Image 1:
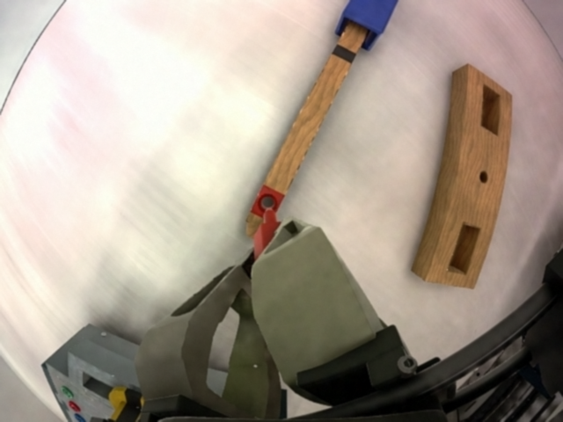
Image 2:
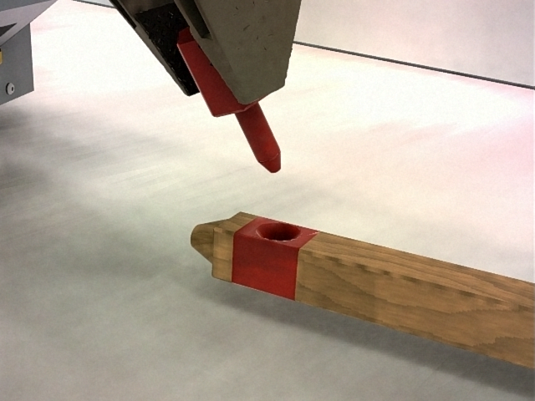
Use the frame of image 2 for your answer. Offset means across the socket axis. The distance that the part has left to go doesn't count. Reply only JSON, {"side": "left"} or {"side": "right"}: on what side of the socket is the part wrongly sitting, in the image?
{"side": "left"}
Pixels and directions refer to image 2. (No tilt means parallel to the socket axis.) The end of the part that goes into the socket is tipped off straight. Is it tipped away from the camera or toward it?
away
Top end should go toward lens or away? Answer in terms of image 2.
away
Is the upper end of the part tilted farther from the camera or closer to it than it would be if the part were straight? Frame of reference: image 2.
closer
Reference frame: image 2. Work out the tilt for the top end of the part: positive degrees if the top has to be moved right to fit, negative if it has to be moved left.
+26.4°
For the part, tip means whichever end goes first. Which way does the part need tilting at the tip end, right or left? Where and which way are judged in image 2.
Left
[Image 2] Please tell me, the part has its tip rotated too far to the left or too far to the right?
Too far to the right.
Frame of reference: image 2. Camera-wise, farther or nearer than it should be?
Nearer
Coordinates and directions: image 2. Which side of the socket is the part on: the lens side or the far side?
the lens side
